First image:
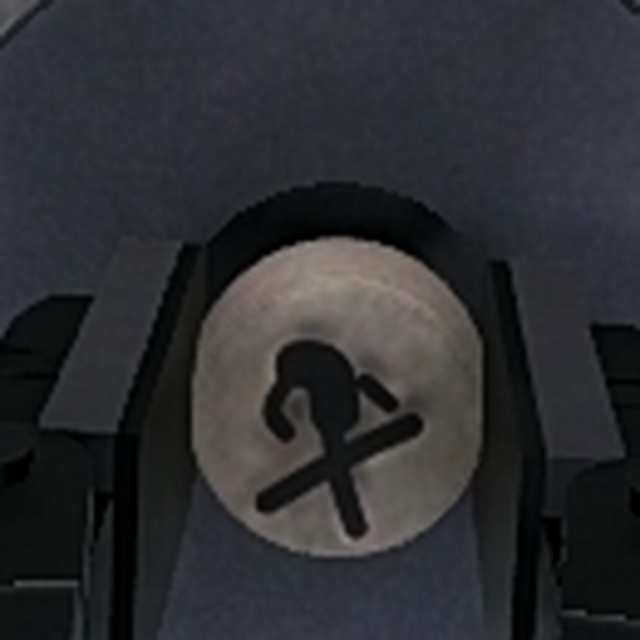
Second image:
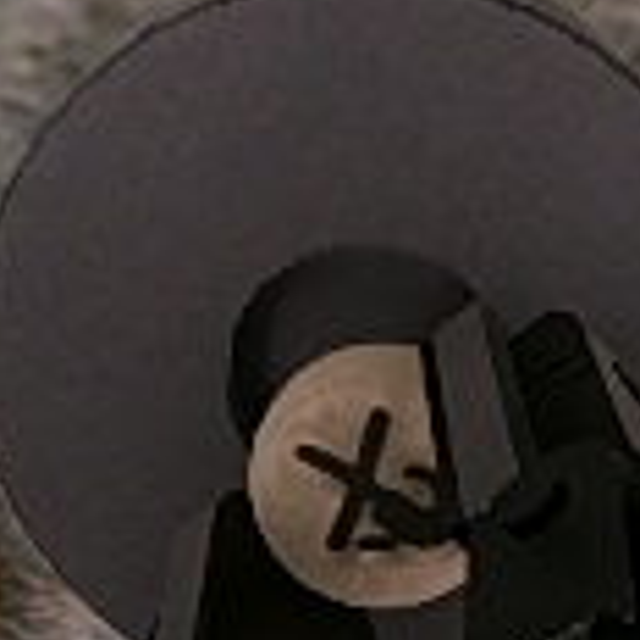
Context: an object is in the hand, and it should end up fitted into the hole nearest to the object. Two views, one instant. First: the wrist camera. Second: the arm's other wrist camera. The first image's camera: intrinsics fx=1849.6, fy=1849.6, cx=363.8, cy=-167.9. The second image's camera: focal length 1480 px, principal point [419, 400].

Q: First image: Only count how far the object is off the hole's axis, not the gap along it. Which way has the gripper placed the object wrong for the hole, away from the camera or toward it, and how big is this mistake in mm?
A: Toward the camera, 3.2 mm.

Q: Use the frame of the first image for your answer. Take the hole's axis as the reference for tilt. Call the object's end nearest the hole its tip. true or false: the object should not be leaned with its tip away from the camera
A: true
